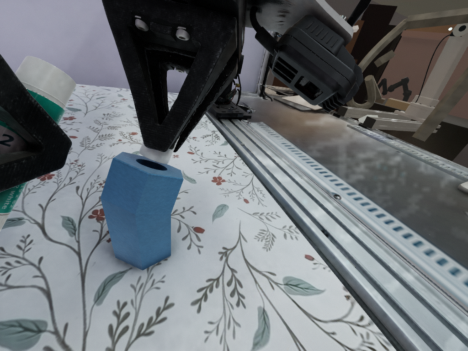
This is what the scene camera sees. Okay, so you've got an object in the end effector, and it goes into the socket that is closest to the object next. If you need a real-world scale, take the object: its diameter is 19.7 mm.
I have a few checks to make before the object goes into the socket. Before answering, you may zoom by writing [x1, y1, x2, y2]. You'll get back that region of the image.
[100, 90, 200, 190]
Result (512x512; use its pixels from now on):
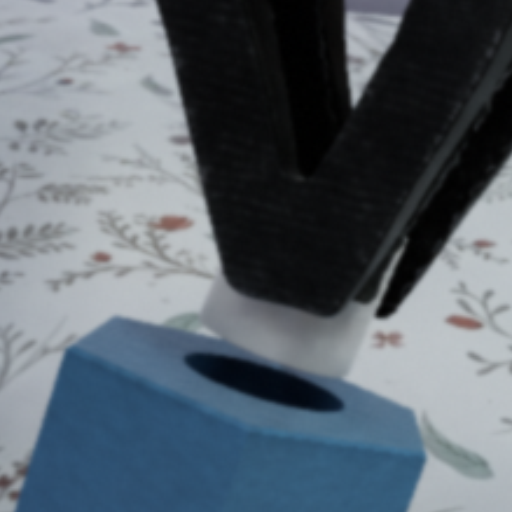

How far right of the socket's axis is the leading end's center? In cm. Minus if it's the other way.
0.0

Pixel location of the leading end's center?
(275, 346)

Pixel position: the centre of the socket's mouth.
(266, 382)

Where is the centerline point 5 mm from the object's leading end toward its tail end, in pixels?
(290, 311)

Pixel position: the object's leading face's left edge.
(198, 316)

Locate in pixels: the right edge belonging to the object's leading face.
(349, 374)

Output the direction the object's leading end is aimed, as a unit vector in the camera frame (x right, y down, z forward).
[-0.43, 0.90, 0.12]

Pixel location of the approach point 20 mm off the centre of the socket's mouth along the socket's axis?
(315, 239)

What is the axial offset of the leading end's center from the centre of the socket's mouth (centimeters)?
0.5 cm

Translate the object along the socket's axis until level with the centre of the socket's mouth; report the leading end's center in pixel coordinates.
(263, 381)

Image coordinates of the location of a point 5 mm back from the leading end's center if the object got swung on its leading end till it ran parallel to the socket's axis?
(287, 310)
